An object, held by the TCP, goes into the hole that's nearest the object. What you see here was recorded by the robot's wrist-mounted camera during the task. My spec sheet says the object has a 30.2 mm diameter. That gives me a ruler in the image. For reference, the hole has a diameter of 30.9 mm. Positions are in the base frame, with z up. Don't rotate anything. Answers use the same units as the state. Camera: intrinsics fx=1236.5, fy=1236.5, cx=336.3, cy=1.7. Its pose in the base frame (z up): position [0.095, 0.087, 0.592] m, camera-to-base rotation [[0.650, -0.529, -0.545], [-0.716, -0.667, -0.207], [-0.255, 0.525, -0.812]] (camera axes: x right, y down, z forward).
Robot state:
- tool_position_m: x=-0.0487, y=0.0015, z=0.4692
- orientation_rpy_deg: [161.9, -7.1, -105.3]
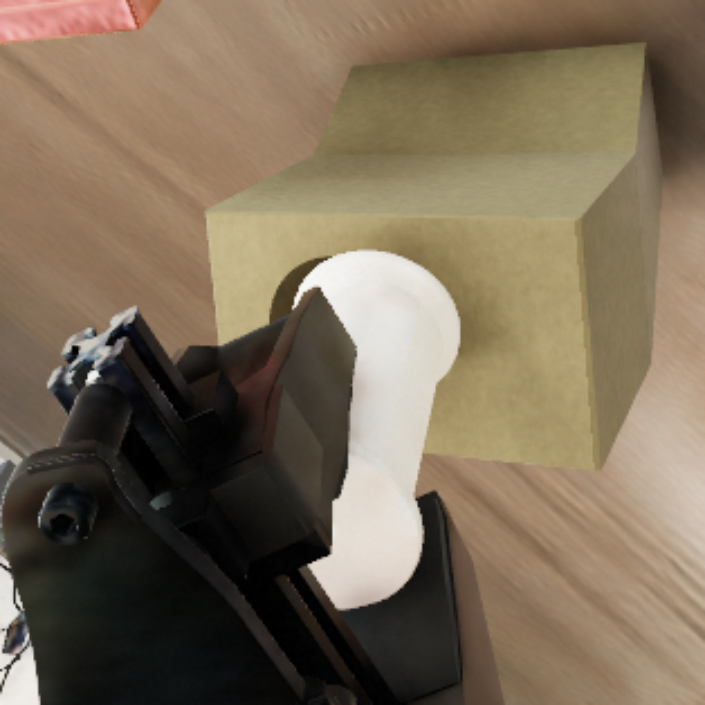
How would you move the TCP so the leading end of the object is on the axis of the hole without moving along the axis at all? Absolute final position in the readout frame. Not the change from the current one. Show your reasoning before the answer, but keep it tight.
Now at x=-0.0487, y=0.0015, z=0.4692
Move by x=-0.0146, y=0.0015, z=0.0022
x: -0.0487 - 0.0146 = -0.0633
y: 0.0015 + 0.0015 = 0.0030
z: 0.4692 + 0.0022 = 0.4714
Answer: x=-0.0633, y=0.0030, z=0.4714
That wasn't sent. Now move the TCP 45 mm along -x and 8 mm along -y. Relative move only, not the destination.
x=-0.0450, y=-0.0080, z=0.0000
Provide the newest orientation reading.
[161.9, -7.1, -105.3]
